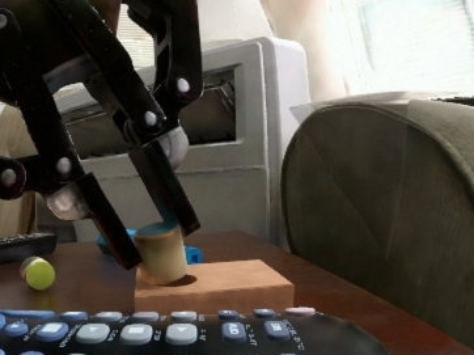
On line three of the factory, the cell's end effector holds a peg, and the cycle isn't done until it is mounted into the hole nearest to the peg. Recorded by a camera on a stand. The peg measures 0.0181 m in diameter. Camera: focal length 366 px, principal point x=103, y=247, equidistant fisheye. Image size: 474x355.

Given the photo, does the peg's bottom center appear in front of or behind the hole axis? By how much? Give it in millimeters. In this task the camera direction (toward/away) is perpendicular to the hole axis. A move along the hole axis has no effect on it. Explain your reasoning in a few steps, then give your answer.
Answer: Bottom at x=165, y=274, hole at x=173, y=279
Gap along the axis ≈ 2.7 mm
Pushed straight in, it lands at x=165, y=281
Its miss has a component of 0.7 px toward the viewer
Scale that way ≈ 0.69 px/mm
Offset = 0.7 / 0.69 = 1.0 mm
Answer: 1.0 mm in front
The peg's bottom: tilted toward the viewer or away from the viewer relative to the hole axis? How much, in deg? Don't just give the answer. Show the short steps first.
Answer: If it were straight, the peg would be seen about 75° from end-on
It's seen about 67° from end-on
Its top leans 75 - 67 = 8° toward the viewer, so its bottom points away from the viewer
Answer: 8 deg away
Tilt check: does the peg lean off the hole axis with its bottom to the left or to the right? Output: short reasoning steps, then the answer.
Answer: Bottom at x=165, y=274
10 mm back along its center line: x=160, y=250
If it were straight, that would be at x=164, y=249
The difference has a component of 3.6 px to the left
At about 2.6 px/mm, that's 3.6 / 2.6 = 1.4 mm
Its top leans asin(1.4 / 10) = 8° that way, so its bottom points to the right
Answer: right
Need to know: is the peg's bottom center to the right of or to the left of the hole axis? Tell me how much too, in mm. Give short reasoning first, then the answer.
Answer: Bottom at x=165, y=274, hole at x=173, y=279
Gap along the axis ≈ 2.7 mm
Pushed straight in, it lands at x=165, y=281
Its miss has a component of 7.9 px to the left
Scale that way ≈ 2.53 px/mm
Offset = 7.9 / 2.53 = 3.1 mm
Answer: 3.1 mm left
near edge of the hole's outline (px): x=174, y=286
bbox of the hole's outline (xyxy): [149, 273, 197, 286]
